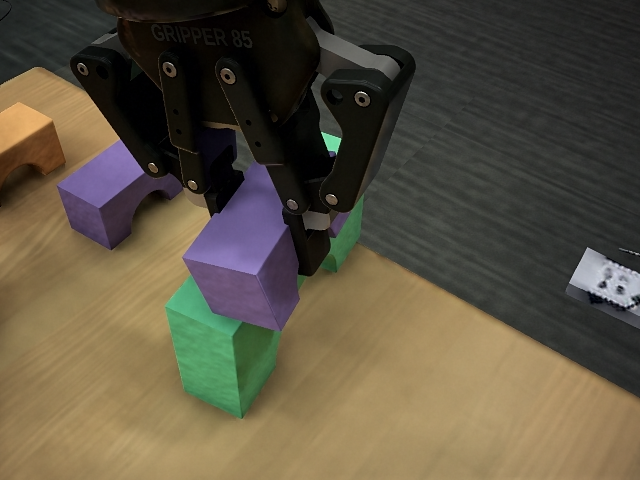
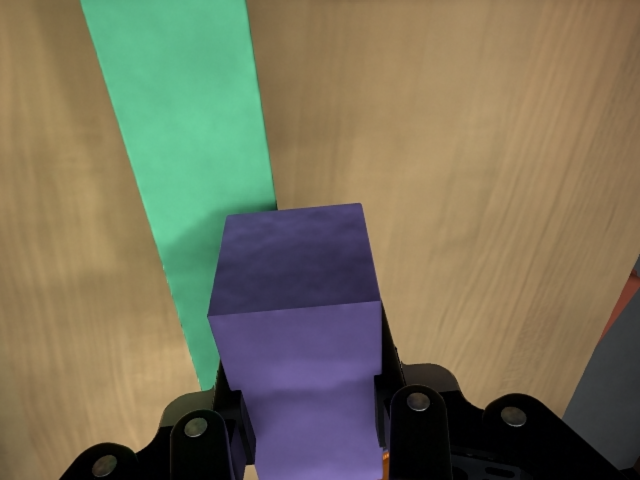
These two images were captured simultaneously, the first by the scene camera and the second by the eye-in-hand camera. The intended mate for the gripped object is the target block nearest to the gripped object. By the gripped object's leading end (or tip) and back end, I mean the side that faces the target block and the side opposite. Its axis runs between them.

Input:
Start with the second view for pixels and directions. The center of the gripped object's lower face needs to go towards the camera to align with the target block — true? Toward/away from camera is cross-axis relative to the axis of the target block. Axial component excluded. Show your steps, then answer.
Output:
The second view: leading end at [307, 306], target block at [215, 217]
The first view: leading end at [284, 260], target block at [278, 217]
Let g be the gap along the axis, d the offset away from the second view's camera, and s the offset to the right in the second view
s ≈ 18.2 mm
In the second view it looks 32.5 mm out along the axis: 0.46 g + 0.88 d - 0.12 s = 32.5
In the first view it looks -19.9 mm out along the axis: 0.71 g - 0.64 d - 0.29 s = -19.9
Solving: g = 10.2 mm, d = 34.1 mm
Final answer: Yes
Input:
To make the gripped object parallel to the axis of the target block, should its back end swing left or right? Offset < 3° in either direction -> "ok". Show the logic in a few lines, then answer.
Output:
Leading end at [307, 306]
30 mm back along its center line: [309, 387]
If it were straight, that would be at [334, 375]
The difference has a component of 26.8 px left
At about 3.79 px/mm, that's 26.8 / 3.79 = 7.1 mm
Its back end leans asin(7.1 / 30) = 14° that way, so its leading end points right
Final answer: Right
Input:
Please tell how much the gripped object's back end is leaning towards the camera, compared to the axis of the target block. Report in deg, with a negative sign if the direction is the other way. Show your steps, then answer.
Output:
If it were straight, the gripped object would be seen about 40° from end-on
It's seen about 45° from end-on
Its back end leans 45 - 40 = 5° away from the camera, so its leading end points towards the camera
Final answer: -5
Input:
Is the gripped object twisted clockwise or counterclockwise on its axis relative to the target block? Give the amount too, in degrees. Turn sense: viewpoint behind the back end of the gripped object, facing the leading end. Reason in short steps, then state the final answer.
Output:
Across its leading end, its midline runs from [248, 312] to [365, 301]
Matched to the target block, that would run from [248, 311] to [365, 302]
So it's rolled about 1° counterclockwise
Final answer: Counterclockwise, 1°
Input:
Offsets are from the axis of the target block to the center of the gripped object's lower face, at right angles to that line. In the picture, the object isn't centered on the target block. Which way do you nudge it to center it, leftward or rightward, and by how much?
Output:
Leftward, 18.2 mm
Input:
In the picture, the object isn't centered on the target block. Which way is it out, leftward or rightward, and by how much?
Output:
Rightward, 18.2 mm
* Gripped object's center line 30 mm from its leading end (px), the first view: [266, 214]
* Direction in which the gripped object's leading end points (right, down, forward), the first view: [0.22, 0.68, 0.70]
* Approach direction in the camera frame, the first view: [-0.02, 0.69, 0.73]
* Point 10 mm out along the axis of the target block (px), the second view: [218, 233]
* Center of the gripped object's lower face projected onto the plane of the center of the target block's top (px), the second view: [299, 288]
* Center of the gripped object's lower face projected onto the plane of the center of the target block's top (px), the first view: [284, 274]
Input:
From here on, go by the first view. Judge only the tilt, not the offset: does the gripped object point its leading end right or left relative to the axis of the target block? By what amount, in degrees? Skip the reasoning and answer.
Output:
Right, 14°
